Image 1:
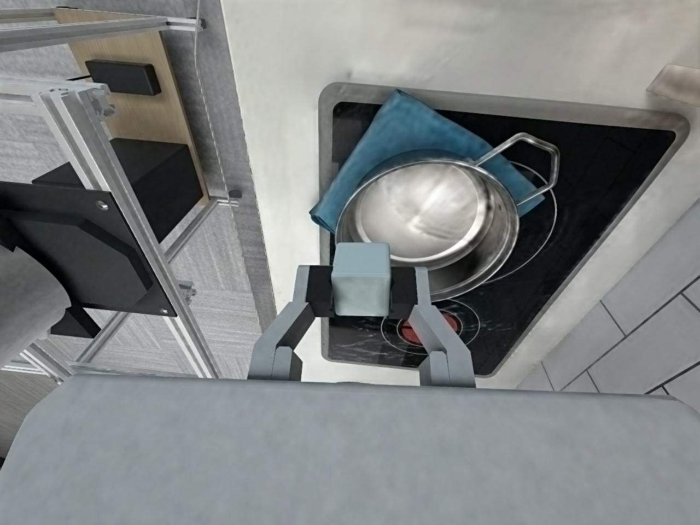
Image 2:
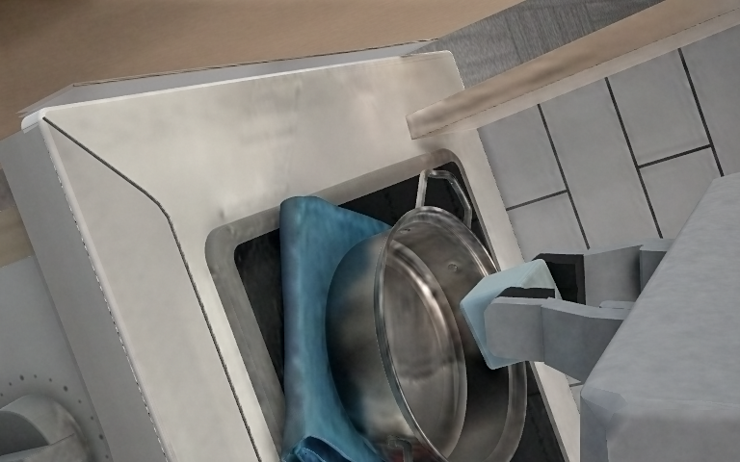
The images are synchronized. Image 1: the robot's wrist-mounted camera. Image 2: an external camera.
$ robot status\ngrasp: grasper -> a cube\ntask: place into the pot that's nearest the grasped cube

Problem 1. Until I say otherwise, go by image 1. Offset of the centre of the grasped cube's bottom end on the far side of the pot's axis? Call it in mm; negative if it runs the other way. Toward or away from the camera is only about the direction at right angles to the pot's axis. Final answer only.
-15.7

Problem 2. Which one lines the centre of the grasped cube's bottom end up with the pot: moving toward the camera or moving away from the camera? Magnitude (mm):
Away, 15.7 mm

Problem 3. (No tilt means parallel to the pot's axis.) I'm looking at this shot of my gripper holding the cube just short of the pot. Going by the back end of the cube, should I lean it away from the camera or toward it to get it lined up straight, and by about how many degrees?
Away from the camera, 2°

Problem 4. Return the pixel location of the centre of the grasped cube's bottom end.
(363, 261)

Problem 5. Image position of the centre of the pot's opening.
(422, 245)

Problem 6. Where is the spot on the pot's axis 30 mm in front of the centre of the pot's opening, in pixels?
(428, 283)

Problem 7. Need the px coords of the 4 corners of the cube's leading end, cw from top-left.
(336, 241), (389, 240), (388, 281), (340, 280)

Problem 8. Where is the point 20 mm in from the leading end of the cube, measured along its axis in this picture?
(361, 292)

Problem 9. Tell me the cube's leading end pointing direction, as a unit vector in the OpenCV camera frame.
[0.07, -0.64, 0.77]

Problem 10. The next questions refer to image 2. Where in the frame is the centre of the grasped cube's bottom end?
(485, 323)

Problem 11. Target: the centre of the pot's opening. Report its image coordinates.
(459, 338)

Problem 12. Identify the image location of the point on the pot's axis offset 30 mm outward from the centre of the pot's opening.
(532, 320)

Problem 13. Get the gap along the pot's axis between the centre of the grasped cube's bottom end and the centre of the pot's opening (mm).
29.4 mm

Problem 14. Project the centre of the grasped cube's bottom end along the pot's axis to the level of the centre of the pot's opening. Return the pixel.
(410, 342)

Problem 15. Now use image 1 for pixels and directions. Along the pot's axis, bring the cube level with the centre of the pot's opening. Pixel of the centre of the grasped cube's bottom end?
(366, 226)
